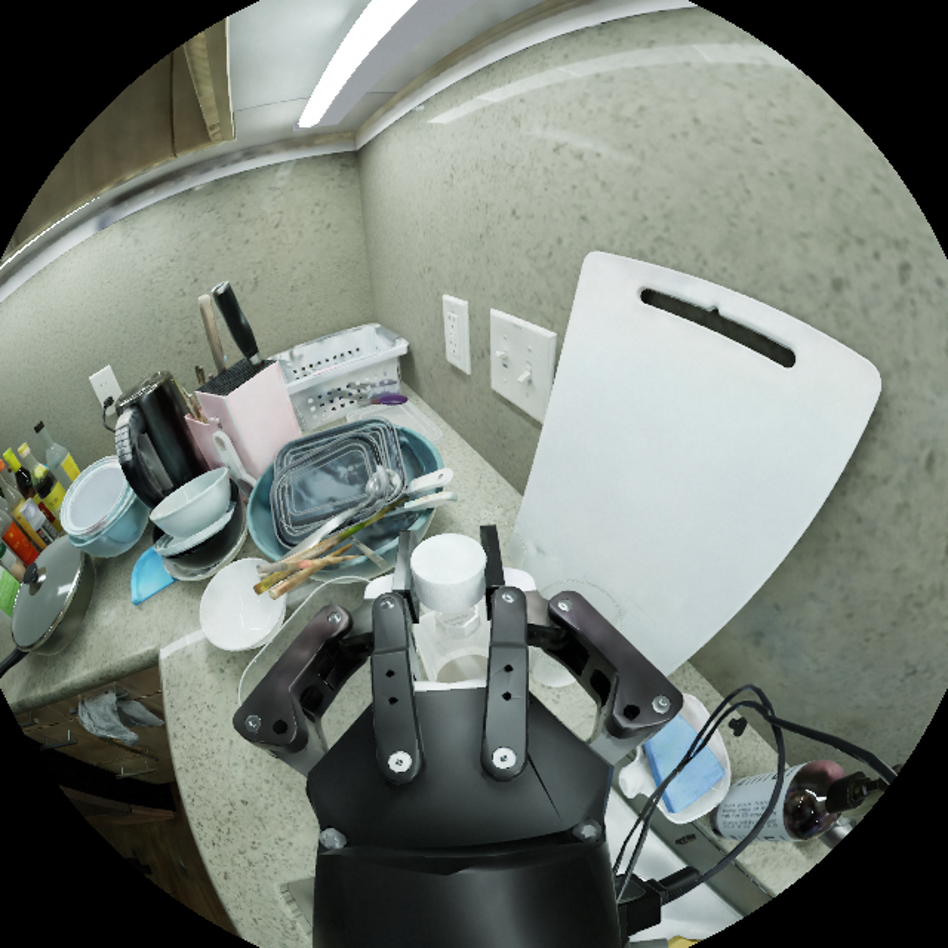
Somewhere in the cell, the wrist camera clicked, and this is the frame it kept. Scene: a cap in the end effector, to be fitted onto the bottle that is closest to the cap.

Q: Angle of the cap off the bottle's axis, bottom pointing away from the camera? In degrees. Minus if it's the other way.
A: -12
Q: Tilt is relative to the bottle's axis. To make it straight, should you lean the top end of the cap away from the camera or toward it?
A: toward
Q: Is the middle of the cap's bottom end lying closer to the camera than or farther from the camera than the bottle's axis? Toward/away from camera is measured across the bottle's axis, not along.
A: Closer
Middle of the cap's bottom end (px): (450, 585)
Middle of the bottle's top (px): (456, 608)
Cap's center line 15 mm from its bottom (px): (448, 560)
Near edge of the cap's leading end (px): (455, 613)
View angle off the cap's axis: 43°
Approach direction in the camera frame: [0.03, 0.74, 0.67]
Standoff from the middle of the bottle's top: 43 mm
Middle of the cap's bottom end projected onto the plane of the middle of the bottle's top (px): (457, 626)
